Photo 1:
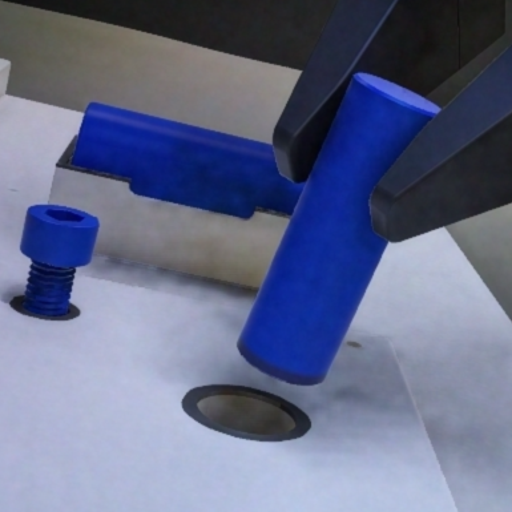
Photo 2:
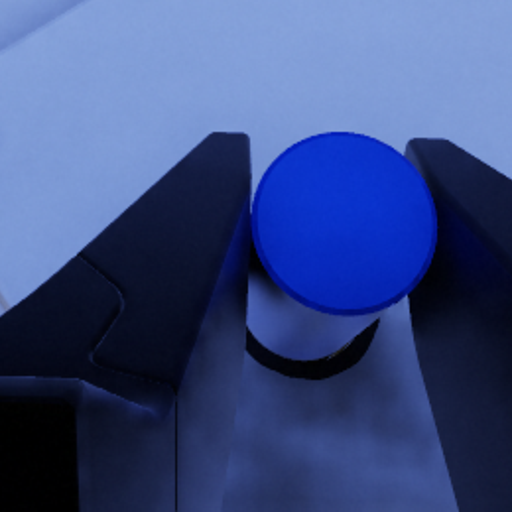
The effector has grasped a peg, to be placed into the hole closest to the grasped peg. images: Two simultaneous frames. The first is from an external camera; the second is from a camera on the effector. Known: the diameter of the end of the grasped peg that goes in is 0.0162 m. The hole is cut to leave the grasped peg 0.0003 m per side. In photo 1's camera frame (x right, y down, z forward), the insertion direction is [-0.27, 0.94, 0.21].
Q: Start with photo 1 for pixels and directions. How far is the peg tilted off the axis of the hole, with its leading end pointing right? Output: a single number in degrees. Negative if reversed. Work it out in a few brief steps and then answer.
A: Leading end at (280, 361)
30 mm back along its center line: (351, 204)
If it were straight, that would be at (324, 193)
The difference has a component of 29.2 px right
At about 6.18 px/mm, that's 29.2 / 6.18 = 4.7 mm
Its back end leans asin(4.7 / 30) = 9° that way, so its leading end points left
=> -9
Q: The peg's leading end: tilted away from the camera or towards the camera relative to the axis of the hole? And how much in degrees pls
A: Away, 2 deg
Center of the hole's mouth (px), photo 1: (247, 411)
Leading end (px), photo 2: (301, 296)
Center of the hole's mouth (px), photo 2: (305, 298)
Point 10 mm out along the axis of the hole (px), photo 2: (322, 285)
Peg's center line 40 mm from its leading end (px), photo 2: (332, 239)
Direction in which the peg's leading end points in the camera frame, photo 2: [0.01, 0.36, 0.93]
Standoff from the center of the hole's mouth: 10.2 mm
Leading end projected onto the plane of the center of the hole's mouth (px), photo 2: (285, 309)
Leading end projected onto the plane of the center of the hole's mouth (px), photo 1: (266, 416)
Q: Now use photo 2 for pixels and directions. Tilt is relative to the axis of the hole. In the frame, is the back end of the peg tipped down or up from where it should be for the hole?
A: down
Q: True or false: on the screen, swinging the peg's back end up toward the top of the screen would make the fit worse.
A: False
